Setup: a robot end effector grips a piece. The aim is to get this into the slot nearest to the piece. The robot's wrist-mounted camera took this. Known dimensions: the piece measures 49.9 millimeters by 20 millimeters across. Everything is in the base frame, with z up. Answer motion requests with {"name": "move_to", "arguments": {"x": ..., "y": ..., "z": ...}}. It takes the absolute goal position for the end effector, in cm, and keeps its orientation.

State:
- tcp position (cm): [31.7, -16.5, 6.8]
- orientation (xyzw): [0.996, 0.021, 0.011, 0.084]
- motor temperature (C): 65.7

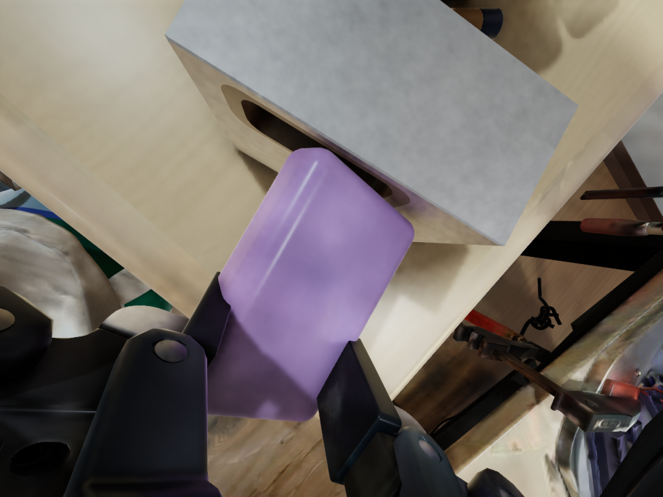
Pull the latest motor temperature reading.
65.7 C
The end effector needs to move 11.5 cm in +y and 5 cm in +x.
{"name": "move_to", "arguments": {"x": 36.7, "y": -5.0, "z": 6.8}}
